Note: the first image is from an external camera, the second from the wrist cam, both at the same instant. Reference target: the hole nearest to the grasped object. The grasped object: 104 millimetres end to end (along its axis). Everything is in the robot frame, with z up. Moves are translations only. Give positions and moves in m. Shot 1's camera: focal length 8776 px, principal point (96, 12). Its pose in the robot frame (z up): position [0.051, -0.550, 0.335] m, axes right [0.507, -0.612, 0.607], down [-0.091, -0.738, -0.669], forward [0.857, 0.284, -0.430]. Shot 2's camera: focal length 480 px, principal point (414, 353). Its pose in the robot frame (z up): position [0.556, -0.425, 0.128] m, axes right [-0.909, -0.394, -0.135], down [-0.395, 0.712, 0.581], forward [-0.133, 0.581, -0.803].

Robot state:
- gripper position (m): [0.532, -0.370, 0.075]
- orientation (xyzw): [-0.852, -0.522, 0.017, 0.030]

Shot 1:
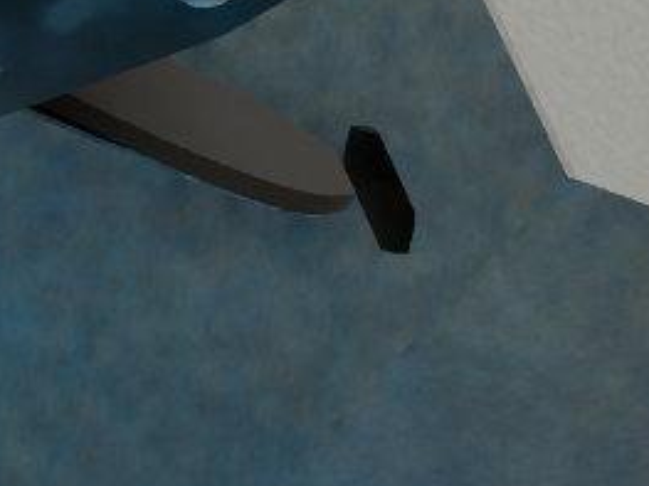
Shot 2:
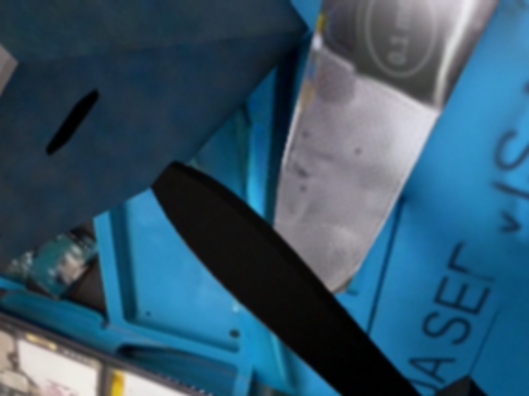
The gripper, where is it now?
[0.532, -0.370, 0.075]
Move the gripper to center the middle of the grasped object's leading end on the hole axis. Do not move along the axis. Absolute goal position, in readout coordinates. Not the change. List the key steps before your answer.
Now at [0.532, -0.370, 0.075]
Move by [0.004, 0.007, -0.005]
x: 0.532 + 0.004 = 0.536
y: -0.370 + 0.007 = -0.363
z: 0.075 - 0.005 = 0.070
So: [0.536, -0.363, 0.070]
